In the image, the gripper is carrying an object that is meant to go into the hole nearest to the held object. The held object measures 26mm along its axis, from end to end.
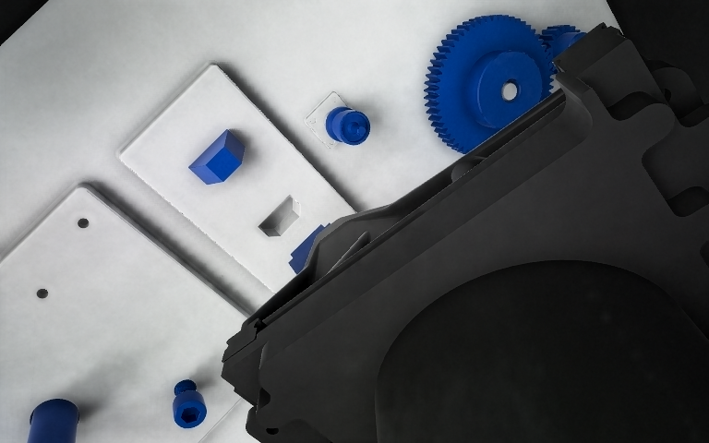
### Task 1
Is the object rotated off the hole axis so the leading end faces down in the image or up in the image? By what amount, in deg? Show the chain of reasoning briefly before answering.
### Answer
Leading end at [312, 246]
10 mm back along its center line: [319, 253]
If it were straight, that would be at [320, 254]
The difference has a component of 1.3 px up in the image
At about 2.54 px/mm, that's 1.3 / 2.54 = 0.5 mm
Its tail end leans asin(0.5 / 10) = 3° that way, so its leading end points down in the image
=> down, 3°
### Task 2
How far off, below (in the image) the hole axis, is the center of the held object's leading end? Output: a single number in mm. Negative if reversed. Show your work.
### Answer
Leading end at [312, 246], hole at [282, 218]
Gap along the axis ≈ 23.1 mm
Pushed straight in, it lands at [295, 229]
Its miss has a component of 12.0 px down in the image
Scale that way ≈ 2.29 px/mm
Offset = 12.0 / 2.29 = 5.2 mm
=> 5.2
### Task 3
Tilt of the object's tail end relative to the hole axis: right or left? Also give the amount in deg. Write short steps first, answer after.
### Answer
Leading end at [312, 246]
10 mm back along its center line: [319, 253]
If it were straight, that would be at [320, 254]
The difference has a component of 1.4 px left
At about 2.59 px/mm, that's 1.4 / 2.59 = 0.5 mm
Its tail end leans asin(0.5 / 10) = 3° that way, so its leading end points right
=> left, 3°
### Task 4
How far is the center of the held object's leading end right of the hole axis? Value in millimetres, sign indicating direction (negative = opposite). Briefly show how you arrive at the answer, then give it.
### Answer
Leading end at [312, 246], hole at [282, 218]
Gap along the axis ≈ 23.1 mm
Pushed straight in, it lands at [295, 229]
Its miss has a component of 13.0 px right
Scale that way ≈ 2.33 px/mm
Offset = 13.0 / 2.33 = 5.6 mm
=> 5.6
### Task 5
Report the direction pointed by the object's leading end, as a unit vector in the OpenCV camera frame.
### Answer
[-0.32, -0.23, 0.92]
